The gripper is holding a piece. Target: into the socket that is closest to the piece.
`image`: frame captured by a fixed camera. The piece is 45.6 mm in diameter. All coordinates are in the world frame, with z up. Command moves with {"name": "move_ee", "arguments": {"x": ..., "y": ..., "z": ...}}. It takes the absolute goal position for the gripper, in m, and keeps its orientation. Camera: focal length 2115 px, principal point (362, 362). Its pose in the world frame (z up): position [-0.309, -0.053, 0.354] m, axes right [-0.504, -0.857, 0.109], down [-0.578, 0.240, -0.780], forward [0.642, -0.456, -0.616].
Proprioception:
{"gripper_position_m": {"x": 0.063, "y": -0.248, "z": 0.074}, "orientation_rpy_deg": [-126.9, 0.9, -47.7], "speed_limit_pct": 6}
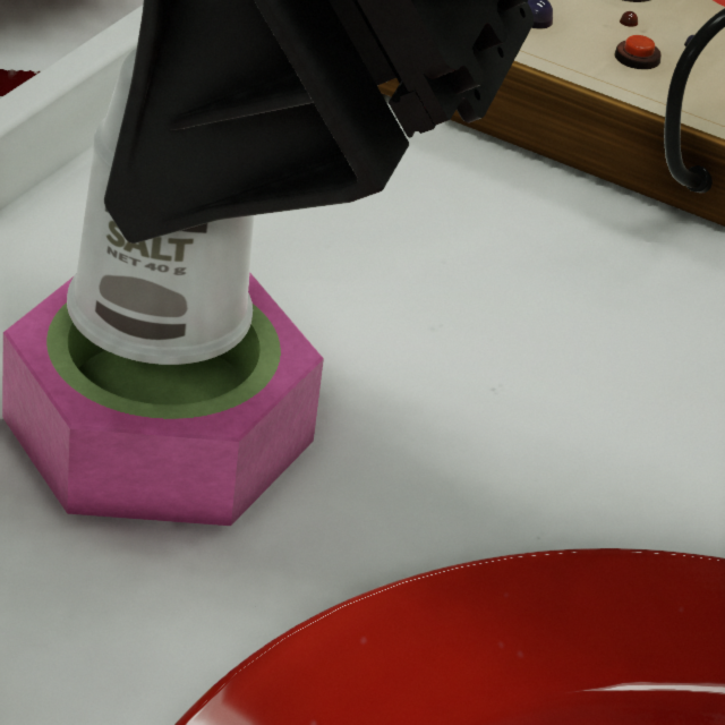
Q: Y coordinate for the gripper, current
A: -0.248
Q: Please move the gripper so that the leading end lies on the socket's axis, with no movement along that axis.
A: {"name": "move_ee", "arguments": {"x": 0.055, "y": -0.245, "z": 0.074}}
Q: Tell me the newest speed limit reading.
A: 6%
